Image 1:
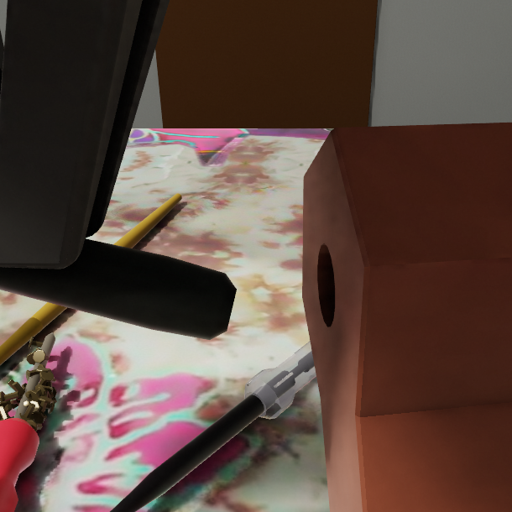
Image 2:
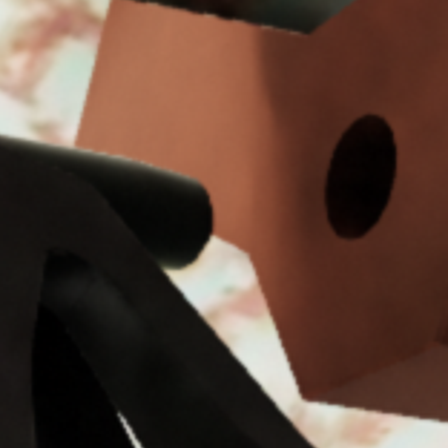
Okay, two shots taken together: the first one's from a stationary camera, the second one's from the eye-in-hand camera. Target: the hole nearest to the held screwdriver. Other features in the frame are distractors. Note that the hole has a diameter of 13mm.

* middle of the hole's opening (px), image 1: (325, 285)
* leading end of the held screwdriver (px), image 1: (231, 310)
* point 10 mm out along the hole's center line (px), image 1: (262, 289)
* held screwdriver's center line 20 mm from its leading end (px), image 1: (87, 276)
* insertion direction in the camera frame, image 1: [0.99, -0.08, 0.15]
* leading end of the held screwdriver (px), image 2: (192, 225)
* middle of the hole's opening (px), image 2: (359, 177)
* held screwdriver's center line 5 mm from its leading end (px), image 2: (156, 218)
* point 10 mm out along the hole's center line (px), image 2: (275, 157)
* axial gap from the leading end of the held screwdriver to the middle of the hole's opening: 15.3 mm
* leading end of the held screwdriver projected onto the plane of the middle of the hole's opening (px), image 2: (322, 252)
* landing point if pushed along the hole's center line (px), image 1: (339, 302)
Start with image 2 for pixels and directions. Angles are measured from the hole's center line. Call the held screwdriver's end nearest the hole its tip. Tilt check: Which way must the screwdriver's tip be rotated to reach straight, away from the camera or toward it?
The tip must be rotated 18° toward the camera.
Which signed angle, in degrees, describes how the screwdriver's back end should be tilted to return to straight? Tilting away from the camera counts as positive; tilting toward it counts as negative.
+18°
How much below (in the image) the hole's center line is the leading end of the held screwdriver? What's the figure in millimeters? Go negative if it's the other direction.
8.4
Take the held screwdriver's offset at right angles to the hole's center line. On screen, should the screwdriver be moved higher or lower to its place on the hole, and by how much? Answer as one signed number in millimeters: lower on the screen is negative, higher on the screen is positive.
+8.4 mm
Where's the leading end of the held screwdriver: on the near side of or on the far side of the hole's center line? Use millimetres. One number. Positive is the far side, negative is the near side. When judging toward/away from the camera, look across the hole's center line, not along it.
4.1
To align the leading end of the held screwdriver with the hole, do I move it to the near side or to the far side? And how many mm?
near side, 4.1 mm
